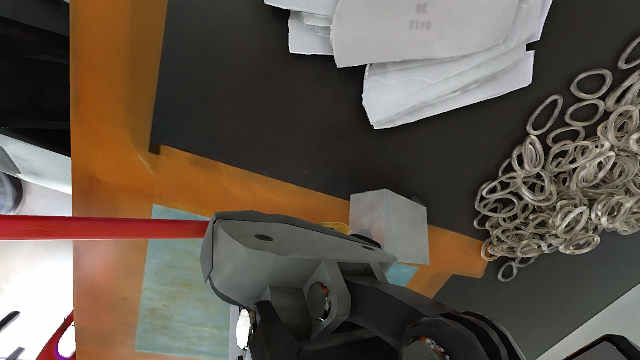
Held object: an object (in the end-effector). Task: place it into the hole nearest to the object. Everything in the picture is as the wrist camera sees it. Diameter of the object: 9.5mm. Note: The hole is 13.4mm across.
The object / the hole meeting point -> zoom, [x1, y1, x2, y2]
[300, 190, 400, 290]
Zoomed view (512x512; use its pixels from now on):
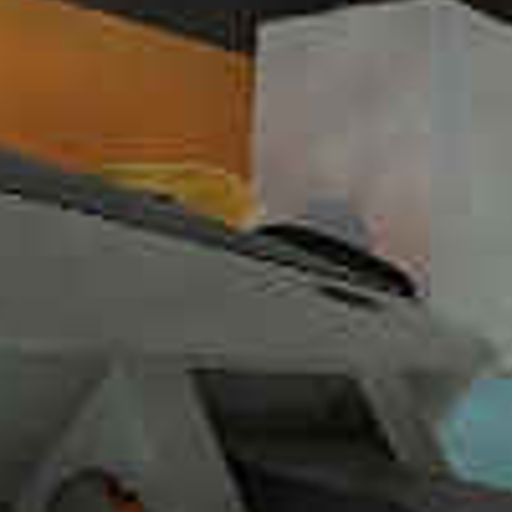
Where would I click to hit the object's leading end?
(265, 206)
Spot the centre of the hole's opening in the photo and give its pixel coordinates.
(327, 251)
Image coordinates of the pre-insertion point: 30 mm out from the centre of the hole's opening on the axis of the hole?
(153, 218)
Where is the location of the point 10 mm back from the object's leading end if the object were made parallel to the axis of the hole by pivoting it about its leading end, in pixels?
(209, 193)
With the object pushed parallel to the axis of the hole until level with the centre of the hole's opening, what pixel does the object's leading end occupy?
(307, 215)
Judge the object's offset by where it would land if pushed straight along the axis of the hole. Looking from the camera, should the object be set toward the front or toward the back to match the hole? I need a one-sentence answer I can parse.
It should be set toward the front.
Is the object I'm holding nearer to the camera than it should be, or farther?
It's farther than it should be.
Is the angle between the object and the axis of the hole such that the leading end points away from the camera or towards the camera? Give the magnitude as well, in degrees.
2 deg away
